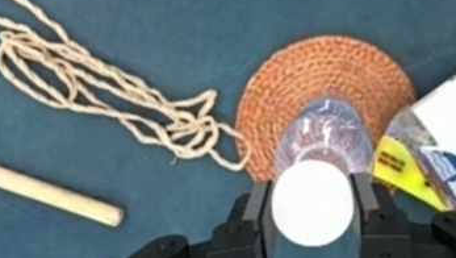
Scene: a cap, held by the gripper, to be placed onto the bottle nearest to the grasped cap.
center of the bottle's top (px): x=322, y=173
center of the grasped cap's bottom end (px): x=312, y=199
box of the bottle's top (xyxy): [291, 142, 354, 204]
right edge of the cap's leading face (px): x=352, y=198
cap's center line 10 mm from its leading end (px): x=312, y=206
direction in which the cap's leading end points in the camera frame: [-0.03, -0.10, 0.99]
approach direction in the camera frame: [0.02, -0.13, 0.99]
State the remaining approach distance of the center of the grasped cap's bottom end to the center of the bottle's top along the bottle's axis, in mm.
Unclear from nearly end-on: about 23 to 46 mm. A look from the side would help.
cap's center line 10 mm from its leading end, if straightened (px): x=311, y=207
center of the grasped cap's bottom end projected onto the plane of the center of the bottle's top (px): x=317, y=174
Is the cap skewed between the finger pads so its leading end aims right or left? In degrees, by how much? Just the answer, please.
0°
